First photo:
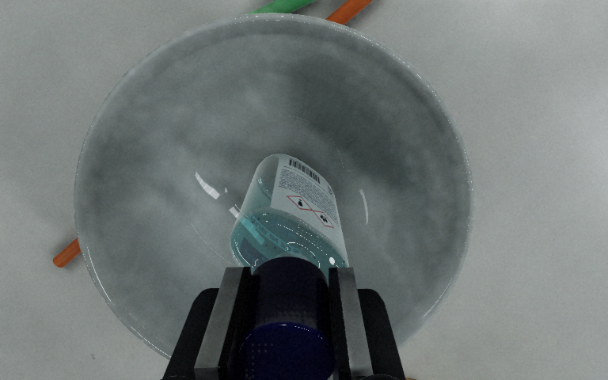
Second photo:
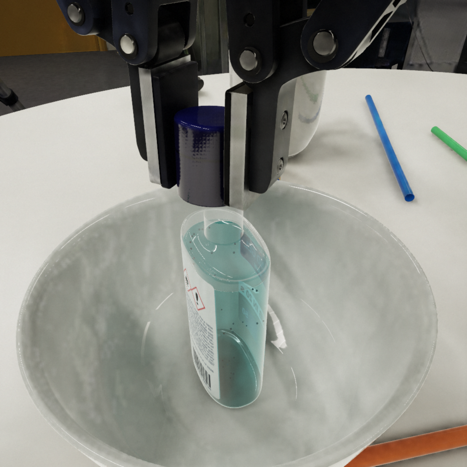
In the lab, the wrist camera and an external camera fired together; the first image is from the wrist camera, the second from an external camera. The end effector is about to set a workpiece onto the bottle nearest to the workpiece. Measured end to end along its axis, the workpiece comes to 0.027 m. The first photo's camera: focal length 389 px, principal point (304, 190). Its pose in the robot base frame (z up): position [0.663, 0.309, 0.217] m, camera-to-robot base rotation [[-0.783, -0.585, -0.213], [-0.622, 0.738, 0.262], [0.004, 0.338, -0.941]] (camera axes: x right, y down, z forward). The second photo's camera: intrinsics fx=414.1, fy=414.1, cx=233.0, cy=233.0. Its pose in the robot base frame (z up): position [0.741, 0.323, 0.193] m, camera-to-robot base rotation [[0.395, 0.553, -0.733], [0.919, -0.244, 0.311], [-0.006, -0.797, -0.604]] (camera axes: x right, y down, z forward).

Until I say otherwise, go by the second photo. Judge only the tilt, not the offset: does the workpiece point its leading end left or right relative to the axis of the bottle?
Left
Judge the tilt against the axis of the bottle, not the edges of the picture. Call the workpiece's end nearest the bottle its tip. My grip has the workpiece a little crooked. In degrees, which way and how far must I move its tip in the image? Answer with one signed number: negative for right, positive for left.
-3°
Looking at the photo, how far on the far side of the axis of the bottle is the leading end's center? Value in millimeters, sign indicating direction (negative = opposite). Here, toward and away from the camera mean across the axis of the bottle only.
-6
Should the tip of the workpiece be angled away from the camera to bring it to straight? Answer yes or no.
yes
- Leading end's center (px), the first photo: (288, 289)
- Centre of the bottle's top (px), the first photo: (291, 270)
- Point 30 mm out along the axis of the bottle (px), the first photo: (288, 326)
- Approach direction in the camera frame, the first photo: [0.00, -0.34, 0.94]
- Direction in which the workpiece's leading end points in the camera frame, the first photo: [-0.01, -0.44, 0.90]
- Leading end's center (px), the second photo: (211, 191)
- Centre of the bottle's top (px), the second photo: (223, 232)
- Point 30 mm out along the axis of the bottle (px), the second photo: (221, 163)
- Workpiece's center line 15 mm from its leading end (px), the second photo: (212, 150)
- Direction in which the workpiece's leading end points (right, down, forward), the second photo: [-0.04, 0.85, 0.52]
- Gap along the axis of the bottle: 23 mm
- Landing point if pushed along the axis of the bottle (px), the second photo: (214, 242)
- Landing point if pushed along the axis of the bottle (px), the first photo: (290, 252)
